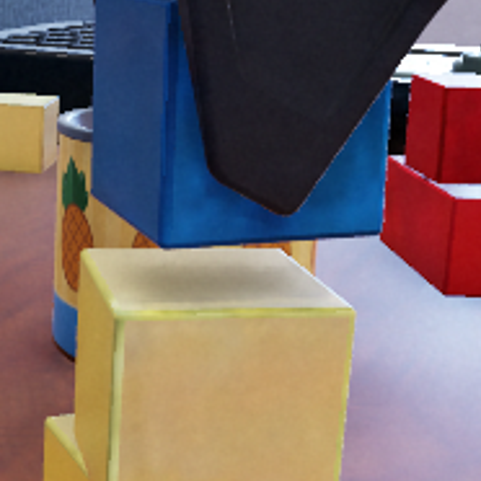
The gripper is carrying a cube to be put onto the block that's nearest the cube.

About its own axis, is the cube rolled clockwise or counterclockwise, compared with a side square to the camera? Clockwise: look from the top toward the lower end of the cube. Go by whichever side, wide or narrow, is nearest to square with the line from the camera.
Counterclockwise
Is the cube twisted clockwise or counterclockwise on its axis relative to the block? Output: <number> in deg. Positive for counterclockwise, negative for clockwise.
6
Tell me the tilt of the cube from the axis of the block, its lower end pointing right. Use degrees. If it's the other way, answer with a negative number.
1
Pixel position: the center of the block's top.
(206, 275)
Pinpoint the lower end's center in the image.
(228, 216)
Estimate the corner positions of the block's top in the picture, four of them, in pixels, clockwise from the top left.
(73, 247), (279, 245), (361, 309), (117, 313)
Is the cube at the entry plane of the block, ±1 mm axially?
No
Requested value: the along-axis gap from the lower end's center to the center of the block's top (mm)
8.7
